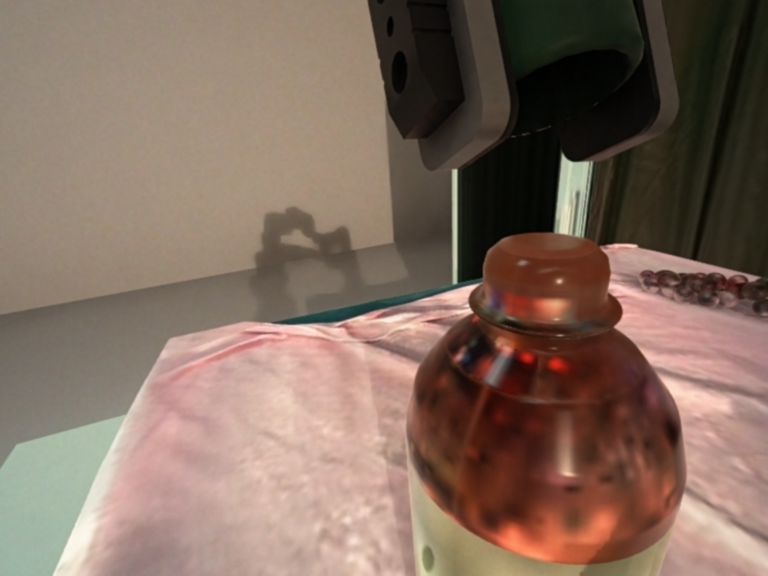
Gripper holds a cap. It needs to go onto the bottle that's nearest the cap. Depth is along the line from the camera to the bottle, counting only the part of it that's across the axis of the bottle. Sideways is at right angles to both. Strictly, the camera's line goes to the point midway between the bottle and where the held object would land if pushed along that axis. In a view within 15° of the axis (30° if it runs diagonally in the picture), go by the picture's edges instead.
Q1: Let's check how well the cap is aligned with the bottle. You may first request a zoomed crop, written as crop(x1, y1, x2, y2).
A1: crop(300, 0, 740, 440)
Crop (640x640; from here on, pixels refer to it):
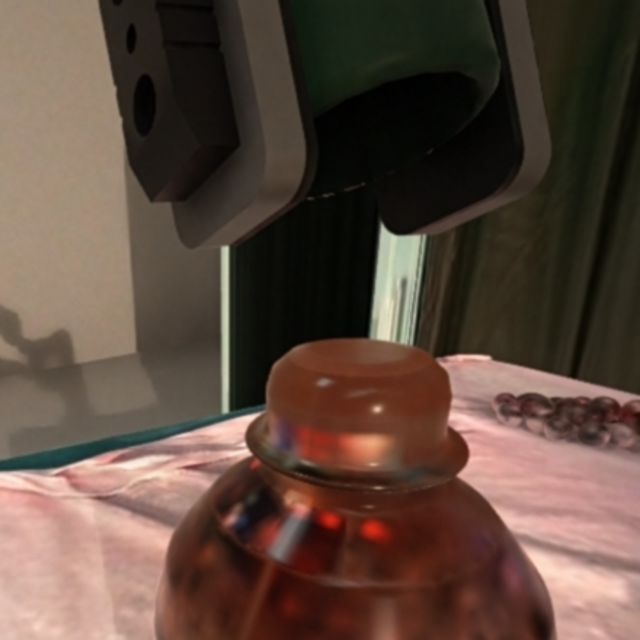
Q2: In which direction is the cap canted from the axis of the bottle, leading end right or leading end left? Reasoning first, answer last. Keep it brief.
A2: Leading end at (362, 148)
10 mm back along its center line: (344, 77)
If it were straight, that would be at (370, 58)
The difference has a component of 25.3 px left
At about 8.62 px/mm, that's 25.3 / 8.62 = 2.9 mm
Its upper end leans asin(2.9 / 10) = 17° that way, so its leading end points right
So: Right
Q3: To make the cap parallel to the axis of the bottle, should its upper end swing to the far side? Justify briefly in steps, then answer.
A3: If it were straight, the cap would be seen about 92° from end-on
It's seen about 113° from end-on
Its upper end leans 113 - 92 = 21° to the far side, so its leading end points to the near side
So: No
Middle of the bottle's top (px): (357, 350)
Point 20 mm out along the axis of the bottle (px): (370, 208)
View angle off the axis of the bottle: 74°
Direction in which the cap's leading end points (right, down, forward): [0.20, 0.98, -0.08]
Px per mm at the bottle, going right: 7.2
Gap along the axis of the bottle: 27.4 mm
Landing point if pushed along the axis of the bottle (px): (346, 353)
